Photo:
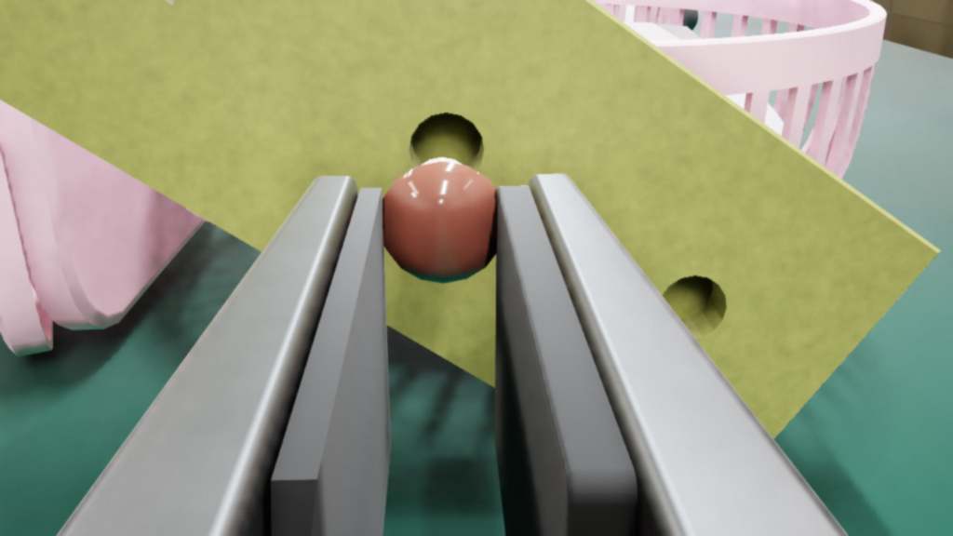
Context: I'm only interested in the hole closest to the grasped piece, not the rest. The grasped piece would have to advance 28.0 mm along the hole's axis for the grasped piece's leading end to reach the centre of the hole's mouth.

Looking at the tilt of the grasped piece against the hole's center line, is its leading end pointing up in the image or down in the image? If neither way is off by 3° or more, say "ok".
Up
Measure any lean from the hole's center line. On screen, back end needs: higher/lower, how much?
Higher, 6.0°
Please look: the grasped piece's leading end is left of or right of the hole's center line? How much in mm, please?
Left, 0.5 mm
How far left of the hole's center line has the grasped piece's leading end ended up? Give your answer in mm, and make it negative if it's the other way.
0.5
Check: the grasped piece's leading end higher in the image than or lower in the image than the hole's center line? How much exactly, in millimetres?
Higher, 2.7 mm
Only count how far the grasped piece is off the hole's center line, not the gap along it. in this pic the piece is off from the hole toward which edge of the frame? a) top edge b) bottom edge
a
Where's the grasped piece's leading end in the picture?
(442, 187)
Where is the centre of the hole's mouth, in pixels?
(446, 149)
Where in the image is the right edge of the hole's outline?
(484, 149)
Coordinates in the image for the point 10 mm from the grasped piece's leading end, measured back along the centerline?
(443, 226)
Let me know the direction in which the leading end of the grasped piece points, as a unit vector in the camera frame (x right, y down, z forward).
[-0.04, -0.45, 0.89]
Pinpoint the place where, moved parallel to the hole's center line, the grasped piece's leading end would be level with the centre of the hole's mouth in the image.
(442, 130)
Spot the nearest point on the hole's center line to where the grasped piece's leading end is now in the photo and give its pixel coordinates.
(447, 211)
